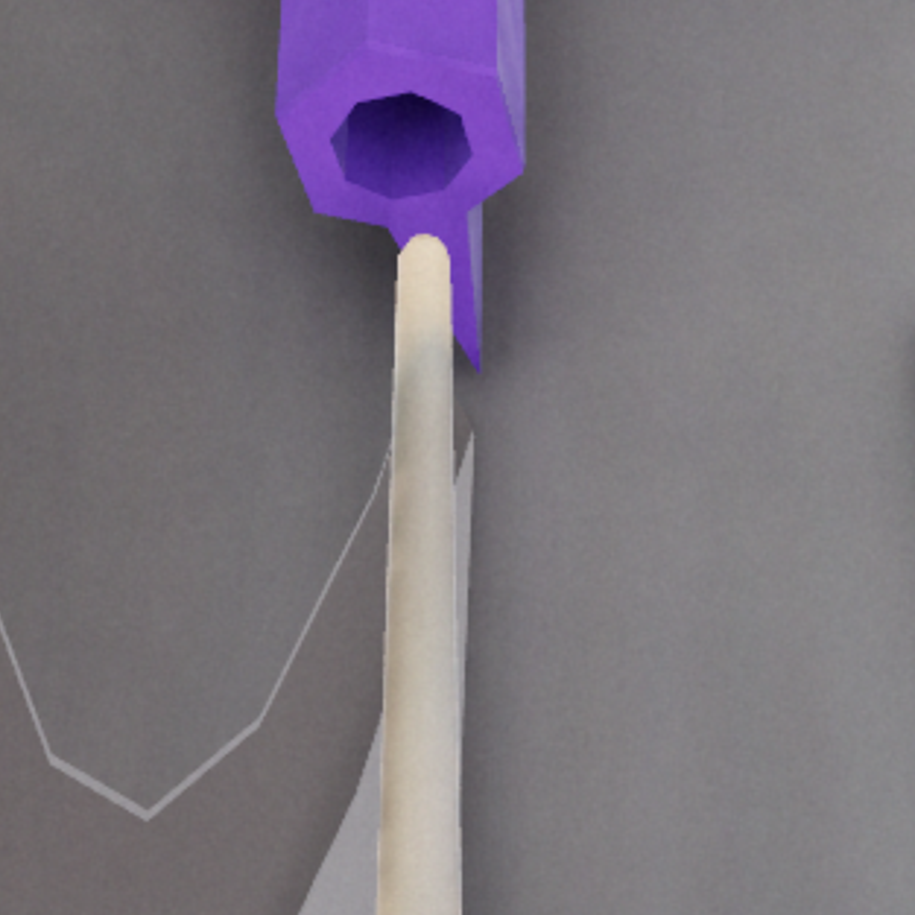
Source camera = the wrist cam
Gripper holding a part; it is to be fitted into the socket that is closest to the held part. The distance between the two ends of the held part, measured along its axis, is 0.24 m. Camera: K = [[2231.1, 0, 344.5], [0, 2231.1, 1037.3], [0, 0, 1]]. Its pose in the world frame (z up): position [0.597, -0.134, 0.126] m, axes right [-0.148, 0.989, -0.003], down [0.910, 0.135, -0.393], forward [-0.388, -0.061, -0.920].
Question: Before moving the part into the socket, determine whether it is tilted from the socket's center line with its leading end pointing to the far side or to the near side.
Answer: near side

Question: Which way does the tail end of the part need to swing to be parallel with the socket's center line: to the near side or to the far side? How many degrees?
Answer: near side, 3°

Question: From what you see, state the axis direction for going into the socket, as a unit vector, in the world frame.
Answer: [-0.99, -0.12, 0.00]

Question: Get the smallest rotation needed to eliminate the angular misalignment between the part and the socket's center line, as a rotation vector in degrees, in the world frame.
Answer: [0, -3, -1]

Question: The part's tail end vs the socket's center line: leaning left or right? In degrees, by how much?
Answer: right, 1°

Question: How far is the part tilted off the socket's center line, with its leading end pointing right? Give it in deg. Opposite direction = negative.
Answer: -1

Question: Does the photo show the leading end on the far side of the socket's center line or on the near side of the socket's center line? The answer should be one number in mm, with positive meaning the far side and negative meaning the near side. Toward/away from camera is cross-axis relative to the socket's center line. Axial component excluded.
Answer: 2.0

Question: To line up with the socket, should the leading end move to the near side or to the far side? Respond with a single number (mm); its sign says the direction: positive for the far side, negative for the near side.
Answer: -2.0

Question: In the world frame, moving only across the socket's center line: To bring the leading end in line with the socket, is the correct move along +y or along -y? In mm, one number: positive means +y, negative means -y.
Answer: -1.5
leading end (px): (424, 245)
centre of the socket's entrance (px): (401, 147)
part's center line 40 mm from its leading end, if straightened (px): (412, 819)
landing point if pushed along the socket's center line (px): (425, 171)
